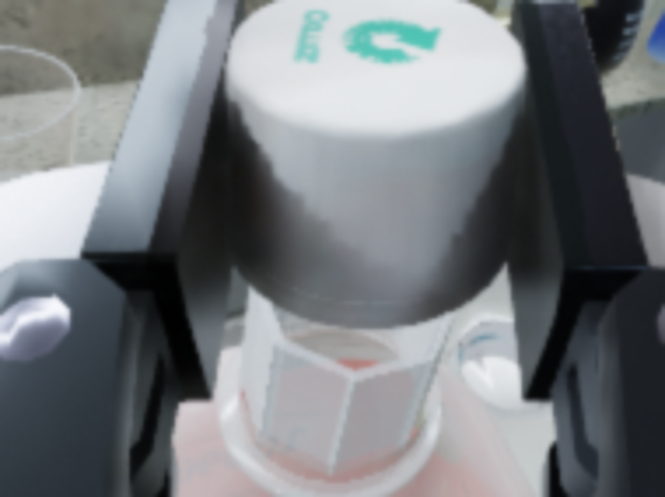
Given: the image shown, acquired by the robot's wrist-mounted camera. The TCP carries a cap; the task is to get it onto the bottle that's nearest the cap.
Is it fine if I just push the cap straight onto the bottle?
No. Tilt the cap's tail end 8 deg right, pivoting on its bottom. Move the cap 3.4 mm farther from the camera. Then push it straight on.

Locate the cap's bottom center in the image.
x=372, y=220

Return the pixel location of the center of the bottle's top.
x=358, y=291

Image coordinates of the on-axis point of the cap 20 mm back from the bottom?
x=378, y=73

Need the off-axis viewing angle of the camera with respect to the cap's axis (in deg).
47 deg

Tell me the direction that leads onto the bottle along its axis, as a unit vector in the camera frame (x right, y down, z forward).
[-0.21, 0.81, 0.55]

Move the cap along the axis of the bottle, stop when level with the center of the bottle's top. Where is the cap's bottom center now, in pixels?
x=351, y=310

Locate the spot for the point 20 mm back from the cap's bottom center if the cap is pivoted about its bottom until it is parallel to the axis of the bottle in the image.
x=404, y=77
